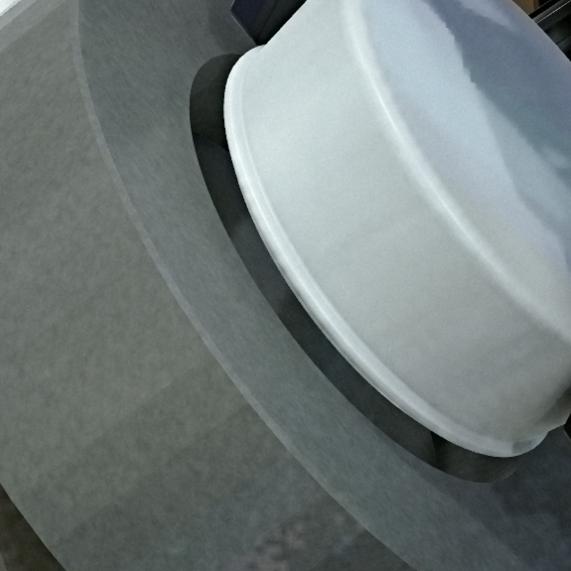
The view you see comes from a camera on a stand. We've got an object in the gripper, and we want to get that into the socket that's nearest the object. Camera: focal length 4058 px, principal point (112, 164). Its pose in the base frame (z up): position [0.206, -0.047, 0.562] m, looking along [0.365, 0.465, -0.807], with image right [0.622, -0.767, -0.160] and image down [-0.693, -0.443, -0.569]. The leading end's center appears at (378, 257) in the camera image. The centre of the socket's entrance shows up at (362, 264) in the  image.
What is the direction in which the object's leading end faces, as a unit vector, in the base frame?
[-0.67, 0.50, -0.54]

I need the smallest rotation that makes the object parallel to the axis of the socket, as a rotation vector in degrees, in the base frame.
[0, 2, 1]

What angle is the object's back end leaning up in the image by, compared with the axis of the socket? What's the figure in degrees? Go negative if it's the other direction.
0

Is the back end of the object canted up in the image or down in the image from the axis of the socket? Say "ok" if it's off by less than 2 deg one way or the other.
ok

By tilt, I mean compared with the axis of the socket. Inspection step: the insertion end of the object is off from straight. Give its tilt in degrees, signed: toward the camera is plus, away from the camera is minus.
-2°

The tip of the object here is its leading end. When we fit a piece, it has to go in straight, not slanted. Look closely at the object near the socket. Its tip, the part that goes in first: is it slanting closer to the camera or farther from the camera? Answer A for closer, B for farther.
B

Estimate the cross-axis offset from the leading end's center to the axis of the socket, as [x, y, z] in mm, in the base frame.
[4.4, 2.0, -4.0]

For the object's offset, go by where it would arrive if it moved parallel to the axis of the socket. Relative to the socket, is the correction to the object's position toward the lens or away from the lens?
Away from the lens

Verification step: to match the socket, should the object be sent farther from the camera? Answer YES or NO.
YES

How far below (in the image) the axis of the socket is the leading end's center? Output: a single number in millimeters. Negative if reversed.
0.6

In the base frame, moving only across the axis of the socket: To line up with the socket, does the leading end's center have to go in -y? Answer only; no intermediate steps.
no

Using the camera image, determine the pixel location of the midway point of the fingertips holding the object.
(430, 269)

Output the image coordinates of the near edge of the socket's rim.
(282, 322)

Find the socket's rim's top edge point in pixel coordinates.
(211, 58)

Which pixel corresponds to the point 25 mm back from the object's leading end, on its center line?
(512, 160)

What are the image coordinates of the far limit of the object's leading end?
(449, 206)

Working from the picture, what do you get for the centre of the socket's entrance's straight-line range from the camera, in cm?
58.3 cm

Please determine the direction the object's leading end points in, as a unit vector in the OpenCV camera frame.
[-0.72, 0.55, 0.43]

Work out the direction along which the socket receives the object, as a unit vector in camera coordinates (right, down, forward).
[-0.73, 0.56, 0.40]

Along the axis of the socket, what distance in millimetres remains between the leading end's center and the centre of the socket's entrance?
5.0 mm

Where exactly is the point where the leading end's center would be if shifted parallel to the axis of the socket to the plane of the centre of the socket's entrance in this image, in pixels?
(351, 277)

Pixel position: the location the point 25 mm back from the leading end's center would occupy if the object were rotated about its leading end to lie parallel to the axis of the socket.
(514, 159)

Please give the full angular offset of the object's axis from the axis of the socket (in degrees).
2 deg
